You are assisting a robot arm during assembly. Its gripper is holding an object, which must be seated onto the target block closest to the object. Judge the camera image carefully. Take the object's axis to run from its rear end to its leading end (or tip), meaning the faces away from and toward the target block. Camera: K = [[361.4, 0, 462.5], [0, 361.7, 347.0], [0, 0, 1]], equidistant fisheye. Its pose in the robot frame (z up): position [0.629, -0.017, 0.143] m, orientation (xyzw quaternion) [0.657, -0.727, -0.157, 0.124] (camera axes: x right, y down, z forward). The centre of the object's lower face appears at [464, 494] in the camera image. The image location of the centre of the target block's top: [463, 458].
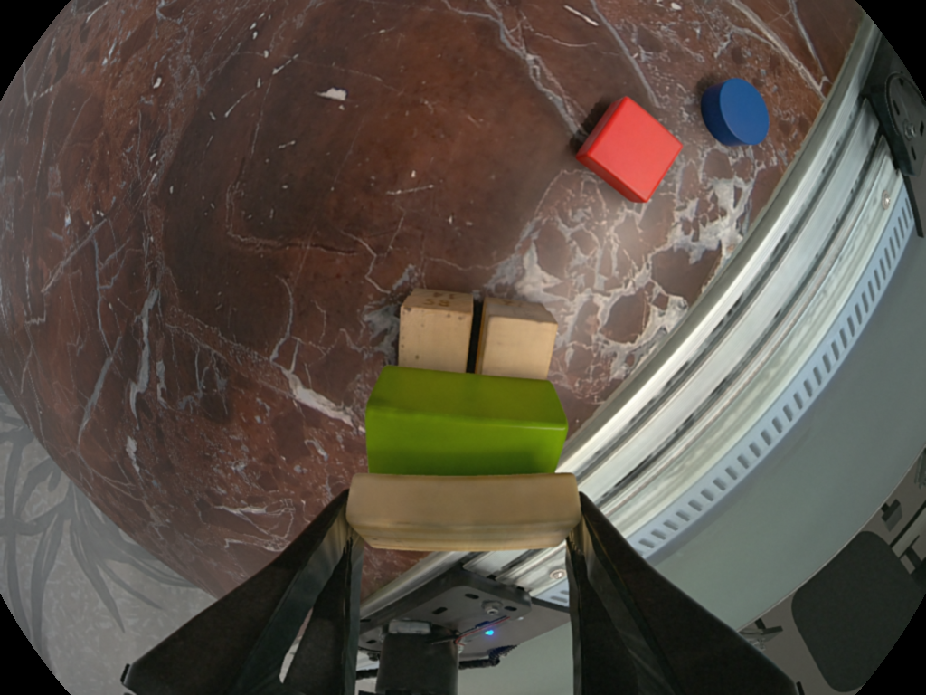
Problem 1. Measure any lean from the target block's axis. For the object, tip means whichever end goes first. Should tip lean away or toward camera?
away
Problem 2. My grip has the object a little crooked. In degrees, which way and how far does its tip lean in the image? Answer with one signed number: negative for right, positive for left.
1.5°
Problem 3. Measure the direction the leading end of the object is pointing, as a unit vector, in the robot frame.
[0.37, -0.02, -0.93]
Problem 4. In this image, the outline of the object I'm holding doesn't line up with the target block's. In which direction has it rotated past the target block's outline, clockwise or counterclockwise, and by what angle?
Counterclockwise, 6.3°.
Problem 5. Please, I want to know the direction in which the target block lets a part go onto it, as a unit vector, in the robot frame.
[0.00, 0.00, -1.00]
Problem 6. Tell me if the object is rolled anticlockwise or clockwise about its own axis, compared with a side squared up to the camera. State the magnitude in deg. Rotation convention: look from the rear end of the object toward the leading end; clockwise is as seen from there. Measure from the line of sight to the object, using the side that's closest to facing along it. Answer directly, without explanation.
1.1 degrees anticlockwise
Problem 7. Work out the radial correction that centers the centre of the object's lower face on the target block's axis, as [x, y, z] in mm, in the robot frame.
[6.6, -0.2, 0.0]
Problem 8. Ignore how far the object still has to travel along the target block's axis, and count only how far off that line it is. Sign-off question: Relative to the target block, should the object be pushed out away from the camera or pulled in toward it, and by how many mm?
In toward the camera, 6.6 mm
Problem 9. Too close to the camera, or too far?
Too far.
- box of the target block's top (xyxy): [362, 407, 571, 496]
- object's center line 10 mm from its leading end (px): [464, 526]
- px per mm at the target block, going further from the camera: 2.5
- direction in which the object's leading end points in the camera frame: [0.01, -0.70, 0.71]
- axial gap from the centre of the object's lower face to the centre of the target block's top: 9.0 mm
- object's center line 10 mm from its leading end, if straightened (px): [463, 520]
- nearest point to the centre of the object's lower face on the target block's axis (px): [462, 478]
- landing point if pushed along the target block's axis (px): [464, 474]
